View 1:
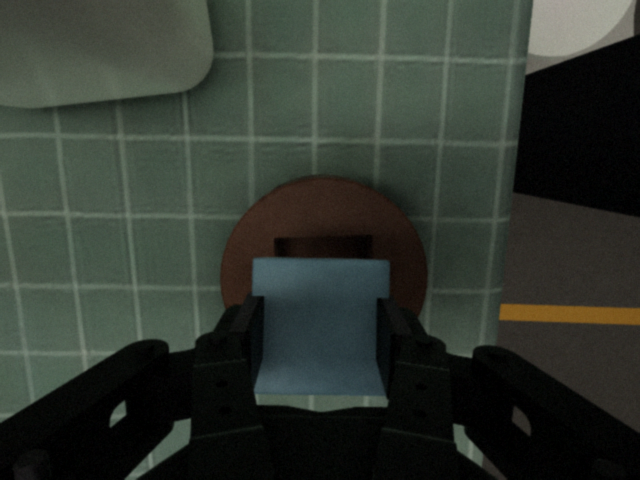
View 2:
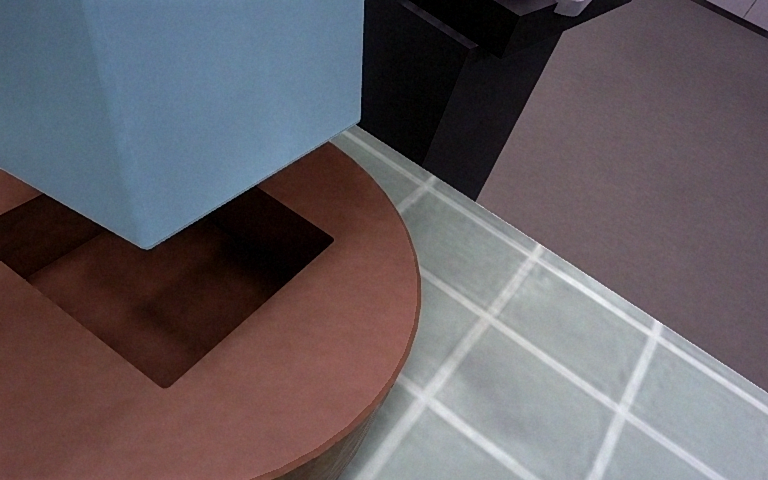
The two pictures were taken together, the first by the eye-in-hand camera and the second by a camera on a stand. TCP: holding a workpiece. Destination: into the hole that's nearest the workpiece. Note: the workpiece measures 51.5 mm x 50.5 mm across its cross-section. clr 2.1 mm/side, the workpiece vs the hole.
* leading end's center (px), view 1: (319, 308)
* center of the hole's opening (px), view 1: (324, 282)
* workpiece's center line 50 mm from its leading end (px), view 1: (320, 326)
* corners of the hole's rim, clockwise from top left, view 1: (273, 238), (372, 234), (372, 325), (278, 328)
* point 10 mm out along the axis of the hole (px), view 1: (325, 288)
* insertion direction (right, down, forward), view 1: [-0.02, -0.21, 0.98]
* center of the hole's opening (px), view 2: (169, 236)
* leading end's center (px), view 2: (169, 132)
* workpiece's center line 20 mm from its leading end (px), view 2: (149, 22)
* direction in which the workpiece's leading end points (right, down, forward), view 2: [-0.05, 0.79, 0.61]
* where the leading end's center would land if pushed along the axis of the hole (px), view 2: (164, 251)
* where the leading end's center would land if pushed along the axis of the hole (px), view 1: (318, 287)
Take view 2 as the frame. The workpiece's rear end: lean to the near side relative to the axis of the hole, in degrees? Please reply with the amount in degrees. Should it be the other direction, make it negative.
-10
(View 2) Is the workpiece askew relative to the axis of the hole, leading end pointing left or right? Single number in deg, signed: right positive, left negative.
+11
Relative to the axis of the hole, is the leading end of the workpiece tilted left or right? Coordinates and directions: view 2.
right
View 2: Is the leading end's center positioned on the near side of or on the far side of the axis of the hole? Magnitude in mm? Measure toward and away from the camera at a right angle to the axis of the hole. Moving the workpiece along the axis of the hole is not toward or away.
near side, 4.5 mm
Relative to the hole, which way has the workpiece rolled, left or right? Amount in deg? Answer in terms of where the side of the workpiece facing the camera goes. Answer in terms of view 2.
left, 3°
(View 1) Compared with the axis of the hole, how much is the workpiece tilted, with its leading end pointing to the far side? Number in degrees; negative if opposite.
+15
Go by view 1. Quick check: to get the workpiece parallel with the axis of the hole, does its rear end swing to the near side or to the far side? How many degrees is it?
far side, 15°
